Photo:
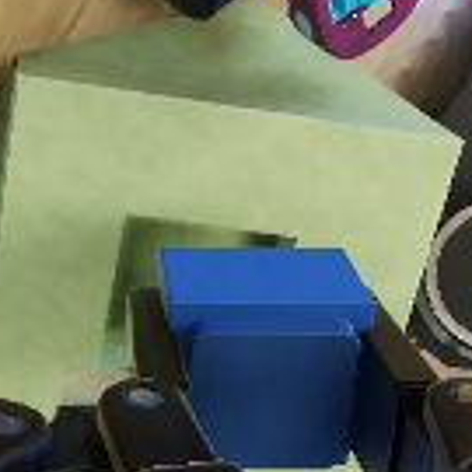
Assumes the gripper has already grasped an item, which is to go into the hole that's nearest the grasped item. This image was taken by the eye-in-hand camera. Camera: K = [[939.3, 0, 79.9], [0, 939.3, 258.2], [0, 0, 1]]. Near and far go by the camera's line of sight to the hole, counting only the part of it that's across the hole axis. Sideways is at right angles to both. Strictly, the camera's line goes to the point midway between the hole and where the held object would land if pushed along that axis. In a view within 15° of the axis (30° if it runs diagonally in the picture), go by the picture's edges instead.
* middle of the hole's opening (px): [194, 304]
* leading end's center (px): [243, 326]
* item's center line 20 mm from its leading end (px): [264, 390]
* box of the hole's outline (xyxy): [97, 213, 297, 389]
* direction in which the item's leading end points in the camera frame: [-0.01, -0.46, 0.89]
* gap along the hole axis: 0.0257 m
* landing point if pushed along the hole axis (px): [222, 271]
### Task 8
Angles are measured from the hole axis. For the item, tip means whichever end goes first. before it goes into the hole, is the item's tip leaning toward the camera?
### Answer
yes
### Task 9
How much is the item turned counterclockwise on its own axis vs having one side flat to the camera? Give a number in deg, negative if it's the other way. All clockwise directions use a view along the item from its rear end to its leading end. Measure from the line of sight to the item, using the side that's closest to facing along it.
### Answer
-20
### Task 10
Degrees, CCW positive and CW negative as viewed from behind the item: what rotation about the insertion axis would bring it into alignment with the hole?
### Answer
-8°
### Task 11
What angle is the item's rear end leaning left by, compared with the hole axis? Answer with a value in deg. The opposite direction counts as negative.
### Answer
2
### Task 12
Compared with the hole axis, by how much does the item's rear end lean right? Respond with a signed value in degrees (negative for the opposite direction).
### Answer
-2
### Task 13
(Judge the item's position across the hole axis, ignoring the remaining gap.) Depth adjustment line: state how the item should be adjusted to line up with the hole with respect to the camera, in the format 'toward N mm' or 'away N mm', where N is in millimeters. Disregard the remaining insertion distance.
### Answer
away 5.3 mm
